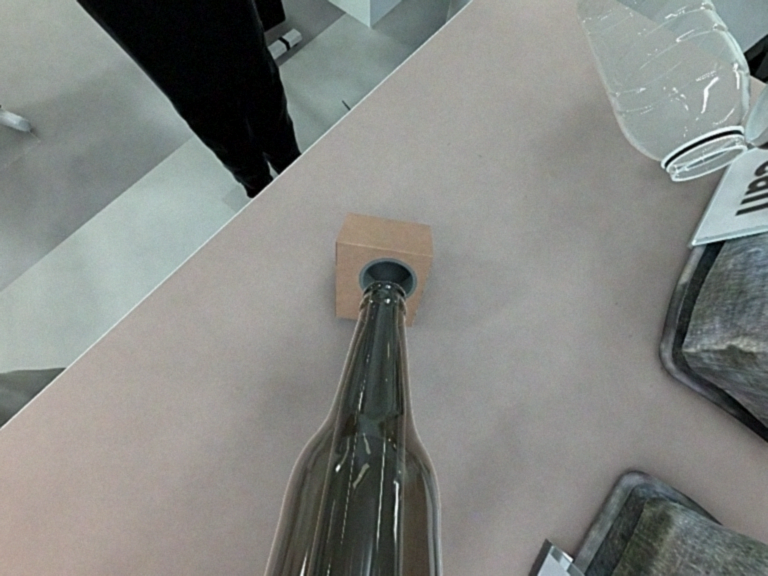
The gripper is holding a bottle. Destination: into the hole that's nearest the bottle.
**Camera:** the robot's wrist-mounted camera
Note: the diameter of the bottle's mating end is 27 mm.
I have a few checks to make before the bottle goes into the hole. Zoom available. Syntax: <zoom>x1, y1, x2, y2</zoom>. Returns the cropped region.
<zoom>290, 200, 580, 490</zoom>
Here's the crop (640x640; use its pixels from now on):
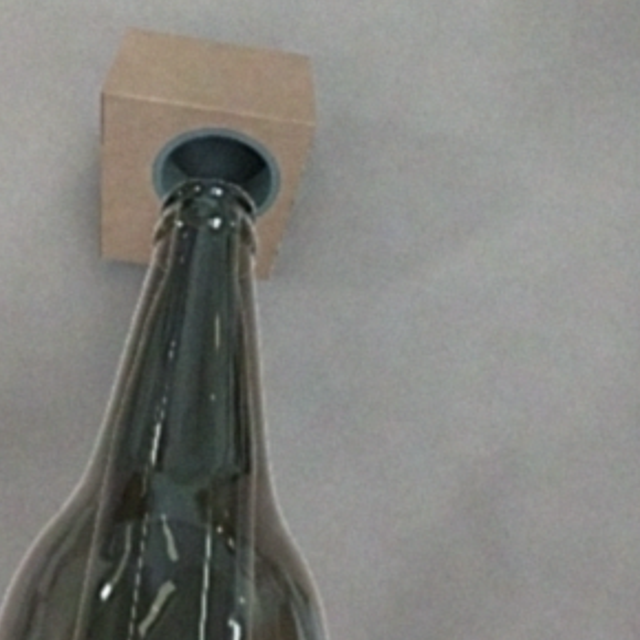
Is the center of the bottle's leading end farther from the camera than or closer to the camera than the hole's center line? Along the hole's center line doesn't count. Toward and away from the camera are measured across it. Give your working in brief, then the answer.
Leading end at (208, 209), hole at (215, 181)
Gap along the axis ≈ 4.4 mm
Pushed straight in, it lands at (209, 198)
Its miss has a component of 18.1 px farther from the camera
Scale that way ≈ 2.79 px/mm
Offset = 18.1 / 2.79 = 6.5 mm
Answer: farther
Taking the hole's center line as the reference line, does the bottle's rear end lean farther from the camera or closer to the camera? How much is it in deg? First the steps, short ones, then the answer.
If it were straight, the bottle would be seen about 43° from end-on
It's seen about 48° from end-on
Its rear end leans 48 - 43 = 5° farther from the camera, so its leading end points closer to the camera
Answer: 5 degrees farther
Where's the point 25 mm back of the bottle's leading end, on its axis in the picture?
(200, 286)
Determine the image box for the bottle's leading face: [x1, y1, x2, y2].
[161, 175, 255, 239]
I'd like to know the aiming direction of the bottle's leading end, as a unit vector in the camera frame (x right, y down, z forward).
[0.08, -0.72, 0.69]
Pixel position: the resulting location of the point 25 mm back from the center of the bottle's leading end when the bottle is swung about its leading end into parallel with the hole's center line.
(200, 280)
